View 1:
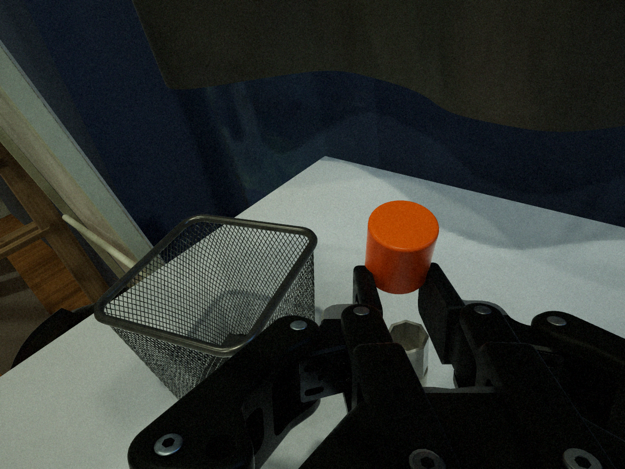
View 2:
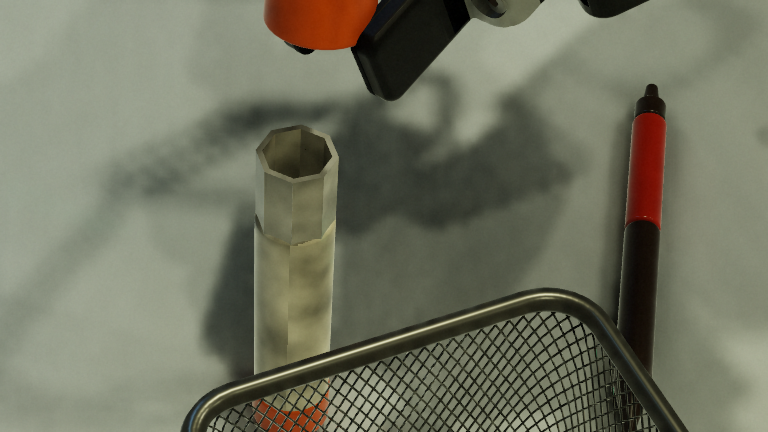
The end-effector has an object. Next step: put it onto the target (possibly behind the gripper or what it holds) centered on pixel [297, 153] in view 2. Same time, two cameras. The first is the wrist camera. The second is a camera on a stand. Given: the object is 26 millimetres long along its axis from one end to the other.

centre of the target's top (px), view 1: (407, 336)
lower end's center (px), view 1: (395, 269)
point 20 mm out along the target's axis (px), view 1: (406, 305)
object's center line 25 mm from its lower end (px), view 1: (402, 226)
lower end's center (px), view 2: (318, 23)
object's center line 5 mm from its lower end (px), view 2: (320, 2)
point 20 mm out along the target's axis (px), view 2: (298, 91)
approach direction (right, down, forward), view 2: [-0.05, 0.67, 0.74]
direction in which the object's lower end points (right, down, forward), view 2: [-0.11, 0.81, 0.58]
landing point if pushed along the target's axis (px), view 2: (313, 159)
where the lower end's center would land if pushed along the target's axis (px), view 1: (398, 339)

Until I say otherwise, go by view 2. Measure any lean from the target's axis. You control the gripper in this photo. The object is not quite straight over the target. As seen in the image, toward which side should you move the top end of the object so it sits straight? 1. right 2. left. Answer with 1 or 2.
2

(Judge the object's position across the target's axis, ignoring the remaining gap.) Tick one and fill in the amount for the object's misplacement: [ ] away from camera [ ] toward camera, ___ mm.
Toward camera, 1.8 mm

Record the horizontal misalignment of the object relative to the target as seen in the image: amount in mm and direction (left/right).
3.9 mm right

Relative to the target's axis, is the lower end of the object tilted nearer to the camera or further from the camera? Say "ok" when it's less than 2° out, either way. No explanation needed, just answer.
nearer

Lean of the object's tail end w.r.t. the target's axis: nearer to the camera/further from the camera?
further
